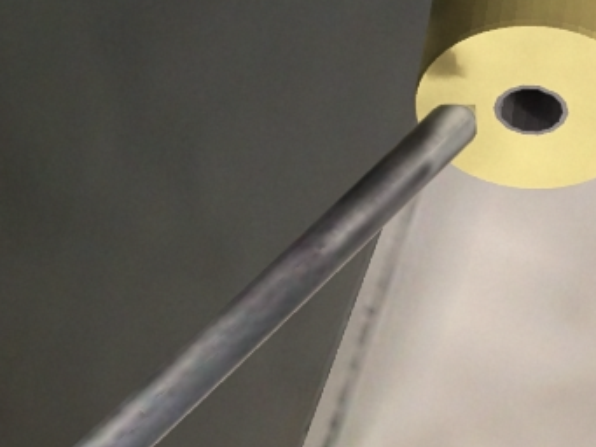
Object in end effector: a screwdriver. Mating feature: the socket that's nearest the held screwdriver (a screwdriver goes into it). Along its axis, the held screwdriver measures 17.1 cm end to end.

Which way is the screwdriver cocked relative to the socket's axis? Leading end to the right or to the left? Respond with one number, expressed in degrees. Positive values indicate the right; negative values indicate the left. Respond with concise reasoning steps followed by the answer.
Leading end at [475, 103]
30 mm back along its center line: [252, 321]
If it were straight, that would be at [427, 394]
The difference has a component of 184.6 px to the left
At about 14.56 px/mm, that's 184.6 / 14.56 = 12.7 mm
Its back end leans asin(12.7 / 30) = 25° that way, so its leading end points to the right
Answer: 25
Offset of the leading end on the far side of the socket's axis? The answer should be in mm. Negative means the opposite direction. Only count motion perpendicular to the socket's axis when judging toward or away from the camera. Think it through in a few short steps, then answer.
Leading end at [475, 103], socket at [530, 110]
Gap along the axis ≈ 2.3 mm
Pushed straight in, it lands at [478, 83]
Its miss has a component of 20.9 px nearer to the camera
Scale that way ≈ 9.33 px/mm
Offset = 20.9 / 9.33 = 2.2 mm
Answer: -2.2
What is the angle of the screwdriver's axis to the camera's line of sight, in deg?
46 deg
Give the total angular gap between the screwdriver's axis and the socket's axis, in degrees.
25 deg
